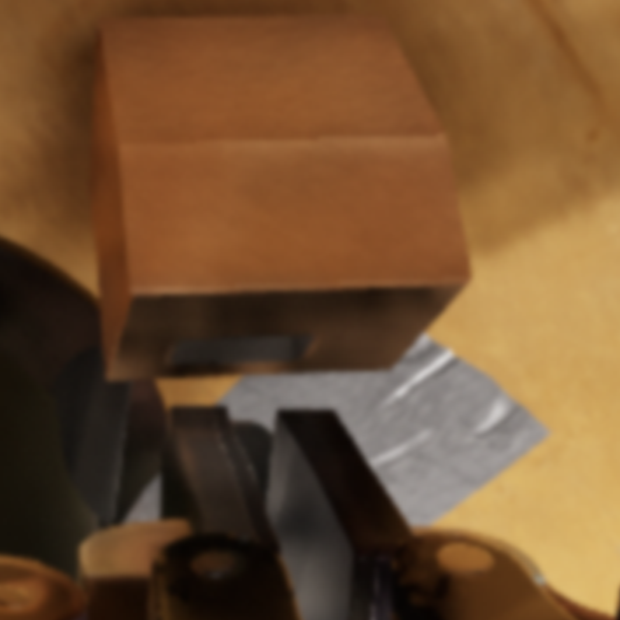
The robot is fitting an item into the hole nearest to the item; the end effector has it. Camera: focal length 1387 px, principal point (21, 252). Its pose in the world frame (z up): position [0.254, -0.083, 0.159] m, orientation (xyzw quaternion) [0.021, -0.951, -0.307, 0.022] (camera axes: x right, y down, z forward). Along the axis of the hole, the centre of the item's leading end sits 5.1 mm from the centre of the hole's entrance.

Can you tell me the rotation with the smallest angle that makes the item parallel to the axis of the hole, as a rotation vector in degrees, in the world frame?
[1, -3, 2]

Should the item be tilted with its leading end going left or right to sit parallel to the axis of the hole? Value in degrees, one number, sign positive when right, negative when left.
-3

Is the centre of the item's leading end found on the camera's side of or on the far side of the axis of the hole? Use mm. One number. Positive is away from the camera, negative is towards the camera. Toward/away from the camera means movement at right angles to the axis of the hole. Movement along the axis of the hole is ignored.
+14.1

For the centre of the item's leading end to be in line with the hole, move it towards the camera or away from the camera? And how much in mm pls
towards, 14.1 mm

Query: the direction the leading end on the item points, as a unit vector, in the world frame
[-0.01, -0.54, -0.84]

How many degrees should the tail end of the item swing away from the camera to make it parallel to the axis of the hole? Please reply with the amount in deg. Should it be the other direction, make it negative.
0

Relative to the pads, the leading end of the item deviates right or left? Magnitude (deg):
Hard to tell from this view: probably between 35° left and 17° right. A closer look or another angle would help.

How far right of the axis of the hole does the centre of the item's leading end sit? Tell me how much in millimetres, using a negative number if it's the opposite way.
-1.3

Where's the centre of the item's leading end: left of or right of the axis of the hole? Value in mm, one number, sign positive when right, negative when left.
-1.3

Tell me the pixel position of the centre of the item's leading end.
(239, 423)

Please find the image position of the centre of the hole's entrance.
(241, 349)

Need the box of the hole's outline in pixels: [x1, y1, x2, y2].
[169, 334, 317, 364]

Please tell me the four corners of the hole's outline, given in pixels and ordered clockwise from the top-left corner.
(179, 339), (317, 334), (300, 359), (169, 364)

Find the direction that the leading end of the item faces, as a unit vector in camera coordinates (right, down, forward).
[0.01, -0.93, 0.37]

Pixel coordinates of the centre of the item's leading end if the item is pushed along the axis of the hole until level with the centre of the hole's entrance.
(235, 384)
